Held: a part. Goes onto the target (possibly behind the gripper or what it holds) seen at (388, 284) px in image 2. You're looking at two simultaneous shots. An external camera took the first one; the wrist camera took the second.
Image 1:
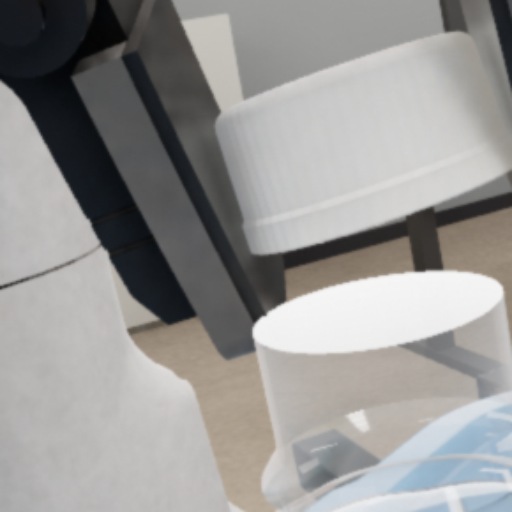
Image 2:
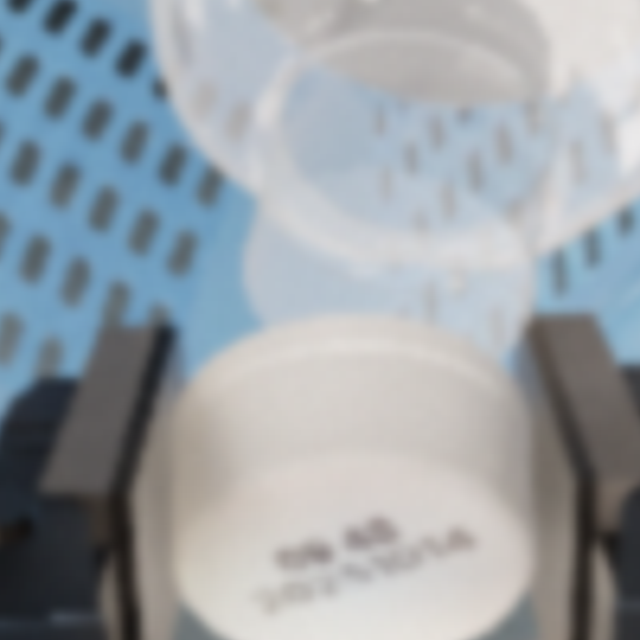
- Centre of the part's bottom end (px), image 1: (385, 205)
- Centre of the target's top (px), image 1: (377, 307)
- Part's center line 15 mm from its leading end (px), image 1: (340, 72)
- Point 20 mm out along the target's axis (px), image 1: (341, 105)
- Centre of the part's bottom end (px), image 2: (350, 436)
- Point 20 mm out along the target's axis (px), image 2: (356, 456)
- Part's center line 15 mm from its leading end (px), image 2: (355, 579)
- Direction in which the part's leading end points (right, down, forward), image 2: [-0.02, -0.58, 0.81]
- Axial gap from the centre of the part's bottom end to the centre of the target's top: 8.2 mm
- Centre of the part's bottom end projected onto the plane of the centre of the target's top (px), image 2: (362, 370)
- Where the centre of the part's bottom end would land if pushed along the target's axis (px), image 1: (398, 278)
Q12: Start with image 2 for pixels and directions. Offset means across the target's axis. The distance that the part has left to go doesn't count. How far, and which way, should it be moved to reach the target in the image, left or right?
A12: 0.8 mm right
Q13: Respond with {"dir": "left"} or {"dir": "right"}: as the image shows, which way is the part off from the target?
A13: {"dir": "left"}
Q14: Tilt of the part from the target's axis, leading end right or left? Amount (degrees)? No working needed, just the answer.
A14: Left, 10°
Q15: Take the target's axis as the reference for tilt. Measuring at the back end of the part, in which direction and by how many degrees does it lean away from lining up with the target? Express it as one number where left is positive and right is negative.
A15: -10°
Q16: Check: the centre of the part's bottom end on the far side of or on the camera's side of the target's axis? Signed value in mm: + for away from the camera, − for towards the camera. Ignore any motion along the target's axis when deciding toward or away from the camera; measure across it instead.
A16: 10.6
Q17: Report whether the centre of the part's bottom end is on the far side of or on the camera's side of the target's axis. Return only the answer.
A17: Far side
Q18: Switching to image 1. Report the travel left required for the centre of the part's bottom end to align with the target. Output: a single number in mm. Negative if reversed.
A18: 2.6
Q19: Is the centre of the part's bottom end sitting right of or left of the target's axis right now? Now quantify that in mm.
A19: Right, 2.6 mm
